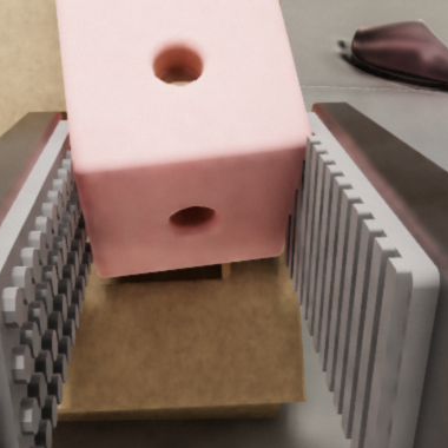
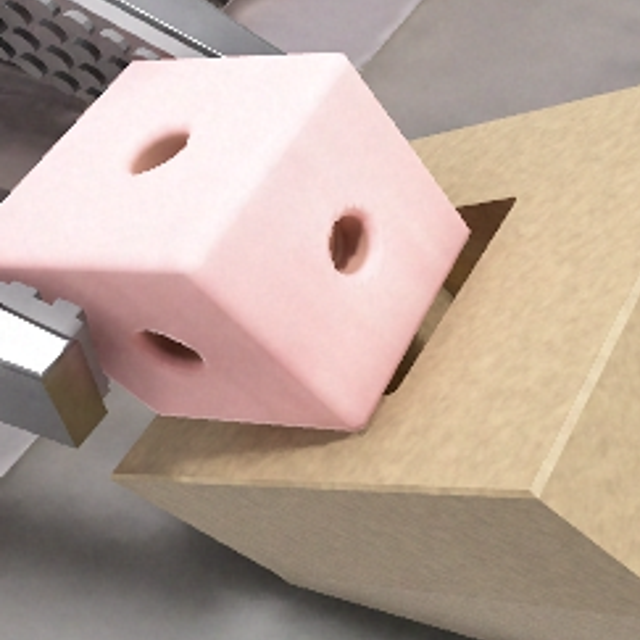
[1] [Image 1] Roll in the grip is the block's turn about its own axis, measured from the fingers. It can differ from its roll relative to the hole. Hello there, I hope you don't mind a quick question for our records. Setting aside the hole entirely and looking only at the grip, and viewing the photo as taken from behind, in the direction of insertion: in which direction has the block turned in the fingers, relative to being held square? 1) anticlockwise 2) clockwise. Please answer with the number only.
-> 1
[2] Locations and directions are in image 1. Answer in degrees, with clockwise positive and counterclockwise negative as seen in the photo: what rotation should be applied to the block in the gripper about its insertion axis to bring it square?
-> +7°
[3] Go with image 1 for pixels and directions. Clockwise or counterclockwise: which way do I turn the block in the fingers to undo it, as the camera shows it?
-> clockwise
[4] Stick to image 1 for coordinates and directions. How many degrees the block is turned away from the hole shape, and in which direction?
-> 5° counterclockwise
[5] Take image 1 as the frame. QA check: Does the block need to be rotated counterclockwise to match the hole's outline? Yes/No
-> No
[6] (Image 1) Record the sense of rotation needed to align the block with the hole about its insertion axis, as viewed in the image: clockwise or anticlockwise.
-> clockwise
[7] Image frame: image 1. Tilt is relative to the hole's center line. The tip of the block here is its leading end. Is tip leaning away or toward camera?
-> toward
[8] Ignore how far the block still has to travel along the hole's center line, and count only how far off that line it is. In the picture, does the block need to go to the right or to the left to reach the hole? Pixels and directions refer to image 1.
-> It needs to go to the left.
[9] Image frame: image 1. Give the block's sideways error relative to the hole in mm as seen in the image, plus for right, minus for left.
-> +7.0 mm
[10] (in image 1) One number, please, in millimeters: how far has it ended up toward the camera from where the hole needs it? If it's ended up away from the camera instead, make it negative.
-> +0.9 mm
